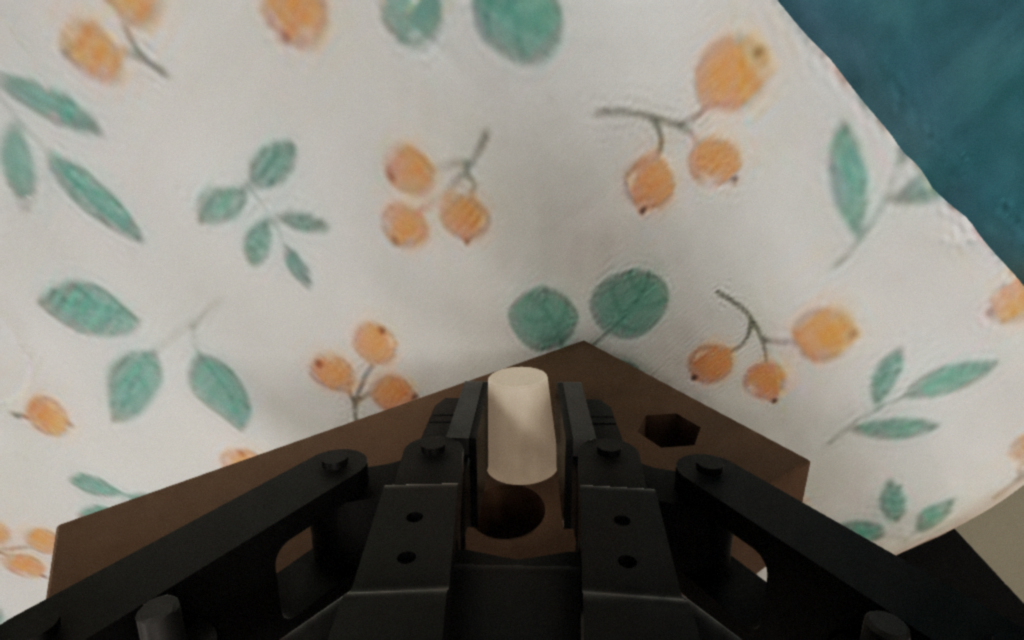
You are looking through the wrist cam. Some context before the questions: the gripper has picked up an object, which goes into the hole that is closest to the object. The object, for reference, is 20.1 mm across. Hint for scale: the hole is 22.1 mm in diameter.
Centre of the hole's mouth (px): (506, 510)
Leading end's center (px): (522, 466)
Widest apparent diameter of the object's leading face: 72 px
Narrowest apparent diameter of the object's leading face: 37 px
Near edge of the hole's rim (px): (508, 538)
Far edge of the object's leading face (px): (521, 449)
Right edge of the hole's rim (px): (544, 507)
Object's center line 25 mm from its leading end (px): (518, 382)
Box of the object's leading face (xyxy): [486, 449, 558, 486]
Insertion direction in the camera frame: [0.05, 0.91, 0.40]
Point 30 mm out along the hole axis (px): (500, 423)
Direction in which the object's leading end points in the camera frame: [0.05, 0.97, 0.26]
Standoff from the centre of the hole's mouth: 15.3 mm
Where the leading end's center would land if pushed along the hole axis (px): (524, 509)
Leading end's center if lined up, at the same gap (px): (503, 467)

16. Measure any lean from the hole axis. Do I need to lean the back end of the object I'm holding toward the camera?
Yes.

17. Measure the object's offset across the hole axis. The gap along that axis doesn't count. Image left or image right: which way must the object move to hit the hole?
Image left

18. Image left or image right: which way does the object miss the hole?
Image right
